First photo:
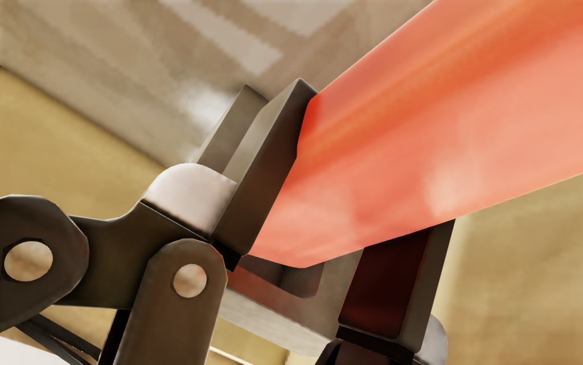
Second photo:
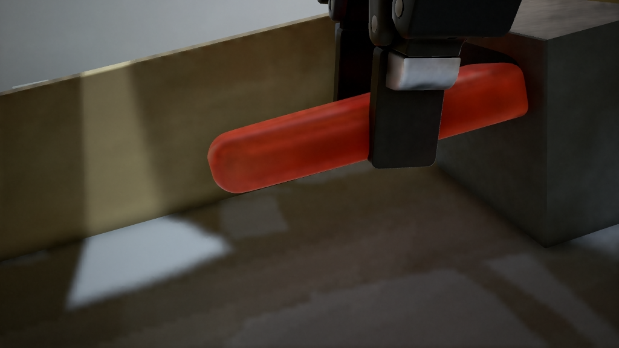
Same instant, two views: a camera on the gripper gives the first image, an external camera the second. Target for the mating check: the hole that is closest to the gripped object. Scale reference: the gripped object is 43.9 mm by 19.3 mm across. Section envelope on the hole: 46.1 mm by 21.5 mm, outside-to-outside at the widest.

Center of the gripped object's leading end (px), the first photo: [261, 230]
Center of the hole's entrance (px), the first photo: [269, 247]
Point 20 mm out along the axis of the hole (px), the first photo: [302, 232]
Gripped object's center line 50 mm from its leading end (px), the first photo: [362, 174]
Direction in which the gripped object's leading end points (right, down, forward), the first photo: [-0.54, 0.37, 0.76]
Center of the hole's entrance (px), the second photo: [484, 75]
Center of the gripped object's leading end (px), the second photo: [492, 88]
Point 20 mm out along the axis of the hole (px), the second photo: [435, 88]
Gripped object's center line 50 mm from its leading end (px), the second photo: [365, 124]
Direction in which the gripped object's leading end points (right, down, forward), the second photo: [0.95, -0.28, 0.14]
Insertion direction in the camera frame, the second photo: [0.95, -0.28, 0.14]
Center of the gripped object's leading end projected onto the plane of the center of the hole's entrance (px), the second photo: [492, 88]
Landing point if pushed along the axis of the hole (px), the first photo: [260, 230]
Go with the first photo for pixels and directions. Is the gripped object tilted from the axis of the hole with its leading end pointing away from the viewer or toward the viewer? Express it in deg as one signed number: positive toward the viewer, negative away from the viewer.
0
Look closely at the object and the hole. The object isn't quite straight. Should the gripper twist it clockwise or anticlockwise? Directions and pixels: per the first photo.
clockwise
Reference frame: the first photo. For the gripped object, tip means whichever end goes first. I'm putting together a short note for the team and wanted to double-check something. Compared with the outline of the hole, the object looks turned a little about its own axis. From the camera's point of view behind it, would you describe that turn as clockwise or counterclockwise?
Counterclockwise
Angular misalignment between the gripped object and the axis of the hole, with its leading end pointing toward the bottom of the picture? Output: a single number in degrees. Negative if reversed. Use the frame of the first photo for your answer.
0
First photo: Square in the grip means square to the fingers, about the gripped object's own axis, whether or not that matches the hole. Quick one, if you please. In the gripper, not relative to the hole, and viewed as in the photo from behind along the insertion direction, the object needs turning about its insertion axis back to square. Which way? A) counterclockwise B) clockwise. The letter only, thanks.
B
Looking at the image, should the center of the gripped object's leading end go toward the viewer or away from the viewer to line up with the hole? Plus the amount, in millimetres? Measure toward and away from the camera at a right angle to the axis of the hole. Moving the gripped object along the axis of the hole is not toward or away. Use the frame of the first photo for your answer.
Away, 0.1 mm
